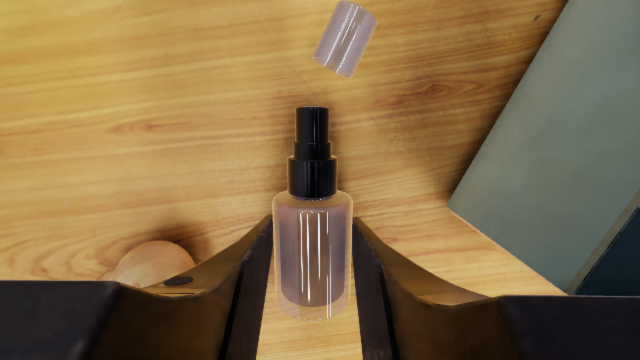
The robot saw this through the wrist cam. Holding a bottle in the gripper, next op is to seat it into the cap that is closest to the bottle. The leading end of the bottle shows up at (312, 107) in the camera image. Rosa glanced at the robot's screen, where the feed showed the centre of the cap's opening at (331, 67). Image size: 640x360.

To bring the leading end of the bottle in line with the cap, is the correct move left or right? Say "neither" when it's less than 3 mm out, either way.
neither

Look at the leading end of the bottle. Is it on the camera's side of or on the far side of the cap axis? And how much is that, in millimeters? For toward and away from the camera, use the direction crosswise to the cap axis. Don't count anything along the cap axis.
Can't tell exactly from this view: probably between 10.0 mm to the camera's side and 2.0 mm to the far side. A closer look or another angle would help.

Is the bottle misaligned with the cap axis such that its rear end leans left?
No

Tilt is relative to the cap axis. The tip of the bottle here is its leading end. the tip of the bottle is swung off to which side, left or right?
left

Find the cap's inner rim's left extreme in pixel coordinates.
(313, 58)

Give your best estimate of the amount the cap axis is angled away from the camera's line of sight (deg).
82

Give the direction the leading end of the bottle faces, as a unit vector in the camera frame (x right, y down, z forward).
[0.00, -0.98, -0.22]

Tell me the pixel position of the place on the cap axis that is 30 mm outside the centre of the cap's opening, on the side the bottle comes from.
(302, 130)

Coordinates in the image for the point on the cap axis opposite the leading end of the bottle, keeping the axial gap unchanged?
(312, 107)

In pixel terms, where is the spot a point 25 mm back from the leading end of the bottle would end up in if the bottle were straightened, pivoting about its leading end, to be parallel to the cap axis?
(287, 158)

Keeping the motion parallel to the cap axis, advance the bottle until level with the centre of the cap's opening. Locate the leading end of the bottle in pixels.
(331, 65)

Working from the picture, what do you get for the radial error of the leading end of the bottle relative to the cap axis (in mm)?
4.6
